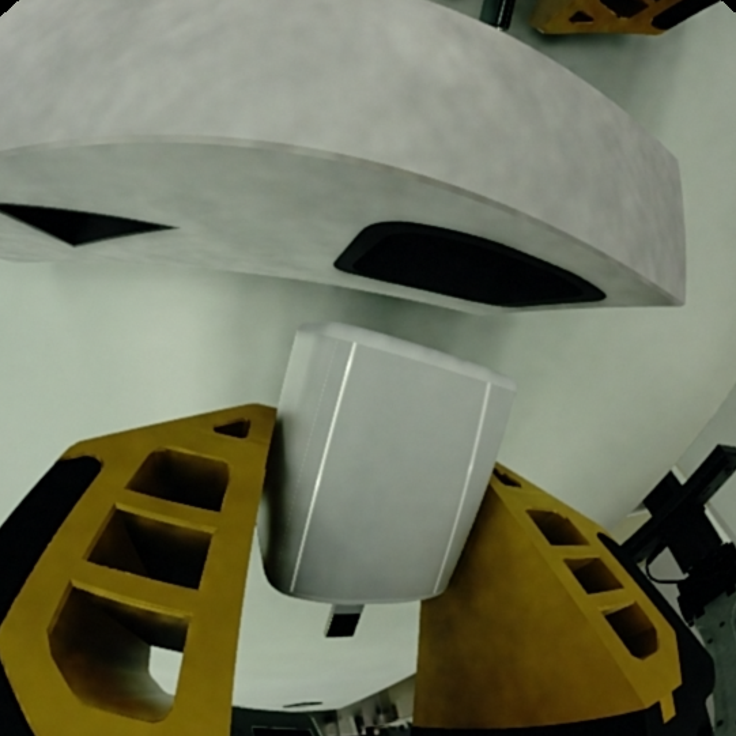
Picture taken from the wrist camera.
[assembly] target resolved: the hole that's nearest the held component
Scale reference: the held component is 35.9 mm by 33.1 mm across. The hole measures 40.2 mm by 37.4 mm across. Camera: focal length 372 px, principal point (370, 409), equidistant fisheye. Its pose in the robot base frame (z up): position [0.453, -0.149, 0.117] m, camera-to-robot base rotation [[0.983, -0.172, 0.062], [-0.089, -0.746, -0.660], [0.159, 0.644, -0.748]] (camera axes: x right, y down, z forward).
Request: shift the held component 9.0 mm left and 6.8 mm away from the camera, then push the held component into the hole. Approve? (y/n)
No. That move goes the wrong way. Swing the held component's tail end 7° right, pivoting on its leading end. Turn it 5° counterclockwise, as seen from its tail end. Move the held component 9.0 mm right and 6.8 mm away from the camera. Then push it straight in.
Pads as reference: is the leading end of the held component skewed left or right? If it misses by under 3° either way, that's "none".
none
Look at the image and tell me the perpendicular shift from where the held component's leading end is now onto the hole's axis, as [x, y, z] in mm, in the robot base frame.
[9.9, -4.9, -2.1]
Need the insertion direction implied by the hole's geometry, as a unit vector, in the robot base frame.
[0.30, 0.81, -0.50]
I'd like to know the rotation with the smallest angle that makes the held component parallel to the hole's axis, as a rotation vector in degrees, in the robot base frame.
[0, 4, 6]
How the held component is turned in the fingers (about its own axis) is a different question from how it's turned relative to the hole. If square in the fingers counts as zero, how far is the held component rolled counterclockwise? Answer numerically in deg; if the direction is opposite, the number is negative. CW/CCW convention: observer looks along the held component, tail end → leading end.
-6
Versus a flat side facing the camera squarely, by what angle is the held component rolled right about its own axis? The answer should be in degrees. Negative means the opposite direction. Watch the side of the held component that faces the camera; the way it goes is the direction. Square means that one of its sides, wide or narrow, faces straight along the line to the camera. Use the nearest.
25
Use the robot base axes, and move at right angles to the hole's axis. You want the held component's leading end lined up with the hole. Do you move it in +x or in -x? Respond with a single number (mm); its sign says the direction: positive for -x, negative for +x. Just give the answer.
-9.9
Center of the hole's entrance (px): (463, 276)
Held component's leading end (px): (405, 346)
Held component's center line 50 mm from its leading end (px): (337, 582)
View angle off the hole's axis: 76°
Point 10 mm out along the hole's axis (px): (456, 325)
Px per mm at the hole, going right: 5.0
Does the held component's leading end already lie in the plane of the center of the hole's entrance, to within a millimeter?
No
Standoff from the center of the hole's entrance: 15.9 mm
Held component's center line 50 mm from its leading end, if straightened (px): (366, 587)
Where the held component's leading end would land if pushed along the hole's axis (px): (417, 261)
